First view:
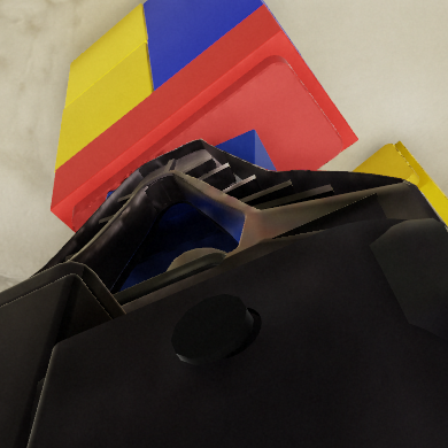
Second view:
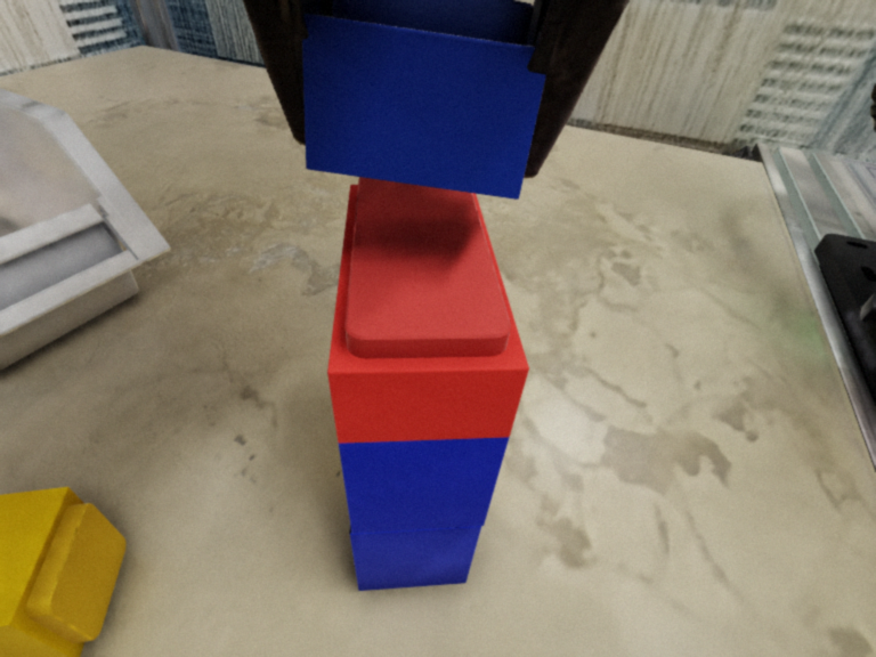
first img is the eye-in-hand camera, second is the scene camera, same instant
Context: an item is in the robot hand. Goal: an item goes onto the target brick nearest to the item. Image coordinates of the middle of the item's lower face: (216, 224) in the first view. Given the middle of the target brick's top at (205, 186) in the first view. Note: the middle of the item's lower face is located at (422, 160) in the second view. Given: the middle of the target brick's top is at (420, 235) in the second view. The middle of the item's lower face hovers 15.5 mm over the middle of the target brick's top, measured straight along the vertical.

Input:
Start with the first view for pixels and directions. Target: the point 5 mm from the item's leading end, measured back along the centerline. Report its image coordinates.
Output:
(215, 239)
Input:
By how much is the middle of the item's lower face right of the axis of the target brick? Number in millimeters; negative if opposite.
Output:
0.3
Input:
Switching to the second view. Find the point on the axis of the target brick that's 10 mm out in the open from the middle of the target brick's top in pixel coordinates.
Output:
(422, 188)
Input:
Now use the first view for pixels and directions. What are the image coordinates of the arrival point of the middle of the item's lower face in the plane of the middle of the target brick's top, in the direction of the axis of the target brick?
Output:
(207, 185)
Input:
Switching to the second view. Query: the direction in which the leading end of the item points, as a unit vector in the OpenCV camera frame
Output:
[-0.12, 0.83, 0.54]
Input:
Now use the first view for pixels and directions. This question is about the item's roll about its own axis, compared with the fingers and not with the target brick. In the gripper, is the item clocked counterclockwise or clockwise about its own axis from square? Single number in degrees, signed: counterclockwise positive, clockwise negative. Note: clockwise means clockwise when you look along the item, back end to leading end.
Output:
0
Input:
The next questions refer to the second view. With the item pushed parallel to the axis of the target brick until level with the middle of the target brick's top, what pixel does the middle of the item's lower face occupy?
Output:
(419, 236)
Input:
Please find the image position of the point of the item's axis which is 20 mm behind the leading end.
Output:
(436, 26)
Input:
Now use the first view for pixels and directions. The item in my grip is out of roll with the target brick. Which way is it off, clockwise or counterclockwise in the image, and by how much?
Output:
Clockwise, by 9°.
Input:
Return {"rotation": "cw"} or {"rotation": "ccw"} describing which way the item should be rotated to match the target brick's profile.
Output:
{"rotation": "ccw"}
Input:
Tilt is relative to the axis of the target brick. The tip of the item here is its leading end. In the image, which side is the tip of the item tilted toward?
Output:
Right
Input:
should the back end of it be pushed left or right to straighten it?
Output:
right
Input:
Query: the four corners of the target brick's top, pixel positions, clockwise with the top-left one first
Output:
(64, 222), (282, 55), (350, 148), (143, 292)
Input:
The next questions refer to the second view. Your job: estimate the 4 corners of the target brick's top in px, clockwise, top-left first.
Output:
(358, 170), (467, 173), (516, 336), (342, 338)
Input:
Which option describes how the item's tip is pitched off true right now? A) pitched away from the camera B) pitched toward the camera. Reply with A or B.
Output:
B
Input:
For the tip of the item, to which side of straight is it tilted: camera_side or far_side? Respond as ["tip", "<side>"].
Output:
["tip", "camera_side"]
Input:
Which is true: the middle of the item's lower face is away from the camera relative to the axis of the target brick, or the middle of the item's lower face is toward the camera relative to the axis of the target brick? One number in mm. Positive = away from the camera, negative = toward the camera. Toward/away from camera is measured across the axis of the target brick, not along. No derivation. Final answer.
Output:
-0.3
